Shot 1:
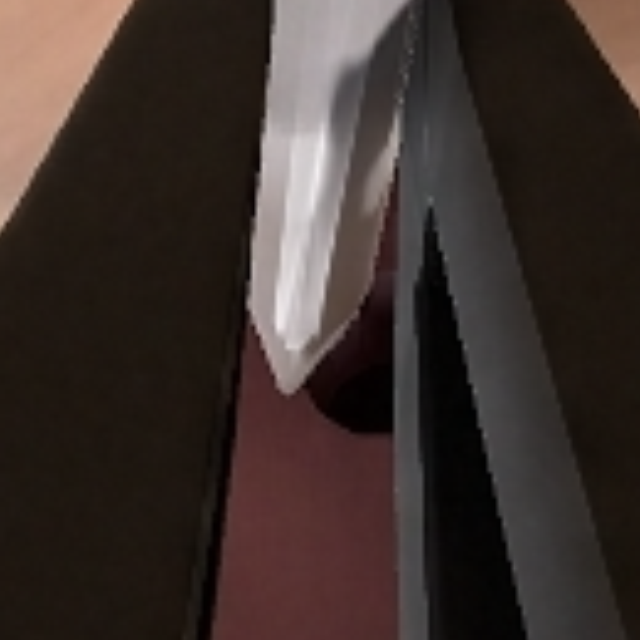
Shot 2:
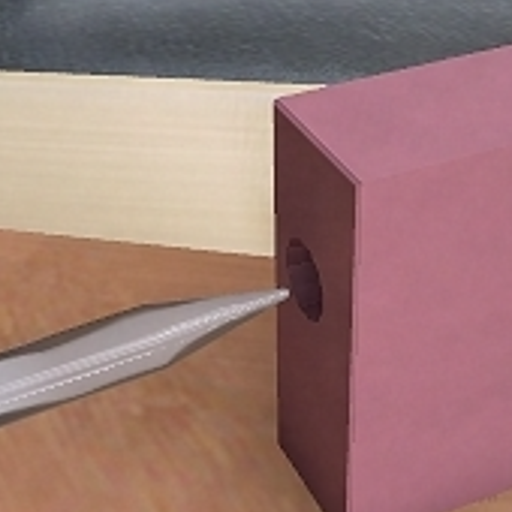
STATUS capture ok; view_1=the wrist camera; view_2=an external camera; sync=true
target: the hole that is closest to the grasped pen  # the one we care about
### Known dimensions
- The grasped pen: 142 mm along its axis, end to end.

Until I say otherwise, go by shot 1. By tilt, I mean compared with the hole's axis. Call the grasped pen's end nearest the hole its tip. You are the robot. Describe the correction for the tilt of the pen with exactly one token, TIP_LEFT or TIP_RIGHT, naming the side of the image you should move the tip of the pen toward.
TIP_RIGHT
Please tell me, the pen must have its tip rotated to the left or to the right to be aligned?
To the right.
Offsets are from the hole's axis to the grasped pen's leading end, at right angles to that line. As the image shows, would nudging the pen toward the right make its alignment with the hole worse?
No
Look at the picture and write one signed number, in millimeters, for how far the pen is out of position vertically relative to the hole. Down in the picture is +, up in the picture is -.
+3.2 mm
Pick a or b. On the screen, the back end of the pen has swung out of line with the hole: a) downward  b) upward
b
